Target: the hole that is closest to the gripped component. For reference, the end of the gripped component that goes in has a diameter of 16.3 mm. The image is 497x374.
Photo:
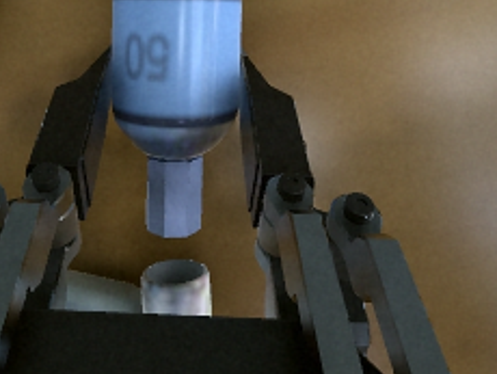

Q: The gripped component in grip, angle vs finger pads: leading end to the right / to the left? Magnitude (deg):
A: right, 1°
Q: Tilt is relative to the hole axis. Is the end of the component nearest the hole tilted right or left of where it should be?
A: left
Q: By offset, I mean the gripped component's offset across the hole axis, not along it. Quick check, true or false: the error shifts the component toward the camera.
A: True
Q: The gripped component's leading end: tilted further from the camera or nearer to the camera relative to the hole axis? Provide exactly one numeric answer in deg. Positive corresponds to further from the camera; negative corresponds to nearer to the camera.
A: 7
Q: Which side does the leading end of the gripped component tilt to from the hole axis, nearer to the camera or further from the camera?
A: further
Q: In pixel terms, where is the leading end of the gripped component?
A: [173, 224]
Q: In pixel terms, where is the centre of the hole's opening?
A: [175, 271]
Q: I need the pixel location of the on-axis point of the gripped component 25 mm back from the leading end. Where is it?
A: [174, 145]
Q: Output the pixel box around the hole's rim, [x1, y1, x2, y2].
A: [146, 259, 204, 284]
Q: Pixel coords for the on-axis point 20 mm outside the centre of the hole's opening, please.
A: [172, 209]
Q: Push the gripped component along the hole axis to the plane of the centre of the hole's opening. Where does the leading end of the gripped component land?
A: [175, 284]
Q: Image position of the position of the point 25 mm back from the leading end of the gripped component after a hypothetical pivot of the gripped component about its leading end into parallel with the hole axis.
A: [169, 143]
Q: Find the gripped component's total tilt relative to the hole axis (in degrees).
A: 8°
